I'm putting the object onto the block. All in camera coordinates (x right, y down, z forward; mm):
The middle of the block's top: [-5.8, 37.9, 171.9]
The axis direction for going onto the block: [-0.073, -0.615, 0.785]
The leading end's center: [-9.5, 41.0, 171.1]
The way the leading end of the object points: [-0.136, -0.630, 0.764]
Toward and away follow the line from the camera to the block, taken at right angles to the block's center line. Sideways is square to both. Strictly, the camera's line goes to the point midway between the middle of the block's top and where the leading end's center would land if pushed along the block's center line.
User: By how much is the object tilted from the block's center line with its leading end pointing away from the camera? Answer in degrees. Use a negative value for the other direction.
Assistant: -1.4

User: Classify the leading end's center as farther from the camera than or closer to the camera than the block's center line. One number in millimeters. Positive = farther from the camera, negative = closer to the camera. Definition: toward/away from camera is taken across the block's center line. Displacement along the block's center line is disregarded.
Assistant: +2.0

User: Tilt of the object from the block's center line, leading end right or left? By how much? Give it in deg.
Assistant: 3.6° left

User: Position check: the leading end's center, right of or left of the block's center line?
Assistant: left
